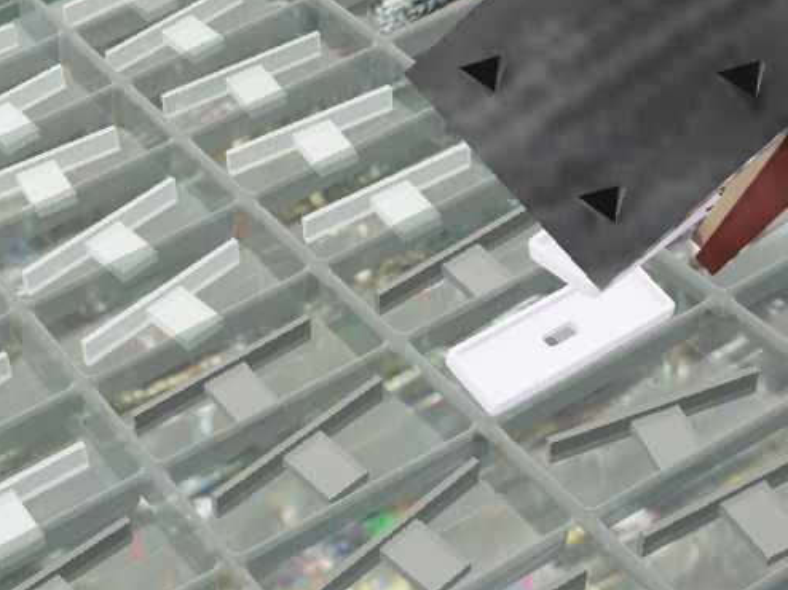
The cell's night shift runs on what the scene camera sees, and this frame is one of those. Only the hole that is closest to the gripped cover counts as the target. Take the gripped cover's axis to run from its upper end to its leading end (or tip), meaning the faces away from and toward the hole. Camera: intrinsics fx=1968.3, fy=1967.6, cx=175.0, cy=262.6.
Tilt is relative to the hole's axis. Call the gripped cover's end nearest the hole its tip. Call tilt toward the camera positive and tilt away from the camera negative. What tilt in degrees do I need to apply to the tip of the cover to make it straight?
+6°
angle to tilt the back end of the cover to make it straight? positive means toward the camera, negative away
-6°
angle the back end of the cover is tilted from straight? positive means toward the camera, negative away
+6°
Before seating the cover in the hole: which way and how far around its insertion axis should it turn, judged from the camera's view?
clockwise 7°
